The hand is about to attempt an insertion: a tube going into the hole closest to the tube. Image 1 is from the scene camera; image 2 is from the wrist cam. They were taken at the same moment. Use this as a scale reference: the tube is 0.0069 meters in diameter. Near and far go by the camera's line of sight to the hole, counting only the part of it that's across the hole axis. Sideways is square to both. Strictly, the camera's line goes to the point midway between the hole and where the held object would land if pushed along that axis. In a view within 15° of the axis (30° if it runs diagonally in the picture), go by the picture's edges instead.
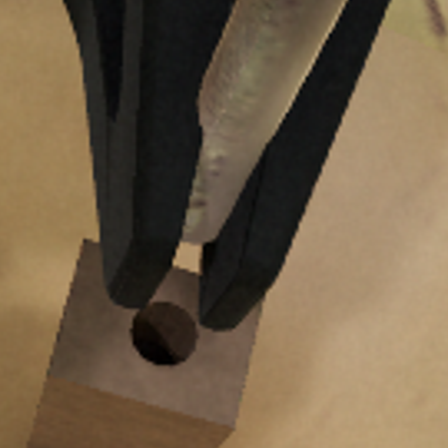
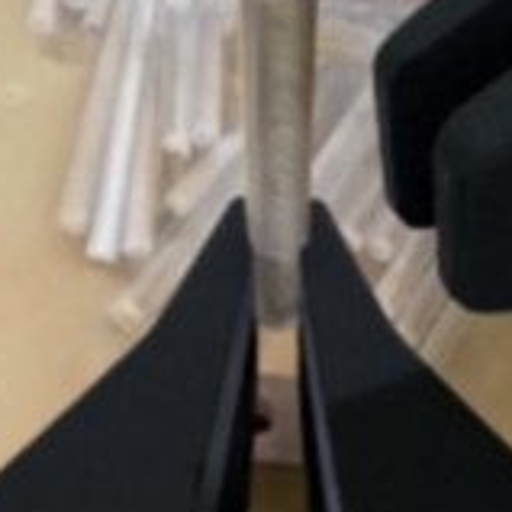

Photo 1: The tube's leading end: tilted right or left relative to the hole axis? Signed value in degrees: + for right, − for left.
0
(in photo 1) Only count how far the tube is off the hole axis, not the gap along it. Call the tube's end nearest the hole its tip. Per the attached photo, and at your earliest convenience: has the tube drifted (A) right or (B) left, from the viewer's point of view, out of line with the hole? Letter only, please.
B
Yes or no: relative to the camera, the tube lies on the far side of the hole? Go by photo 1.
Yes
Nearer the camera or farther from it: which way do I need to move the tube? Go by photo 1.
Nearer the camera.
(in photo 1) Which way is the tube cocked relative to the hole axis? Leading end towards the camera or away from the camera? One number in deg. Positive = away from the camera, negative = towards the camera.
-10
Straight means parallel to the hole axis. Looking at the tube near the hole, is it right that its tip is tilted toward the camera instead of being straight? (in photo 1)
Yes
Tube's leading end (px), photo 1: [188, 213]
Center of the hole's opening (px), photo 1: [164, 333]
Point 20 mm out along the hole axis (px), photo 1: [197, 272]
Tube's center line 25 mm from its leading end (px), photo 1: [273, 37]
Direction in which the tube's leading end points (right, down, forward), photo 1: [-0.36, 0.30, 0.89]
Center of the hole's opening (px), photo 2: [251, 414]
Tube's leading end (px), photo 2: [279, 310]
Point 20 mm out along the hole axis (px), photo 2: [255, 336]
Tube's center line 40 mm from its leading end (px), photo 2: [278, 90]
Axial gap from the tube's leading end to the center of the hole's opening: 28.3 mm
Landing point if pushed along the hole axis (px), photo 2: [269, 426]
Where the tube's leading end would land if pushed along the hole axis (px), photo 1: [143, 311]
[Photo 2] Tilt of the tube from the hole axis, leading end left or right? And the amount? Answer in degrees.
Right, 3°
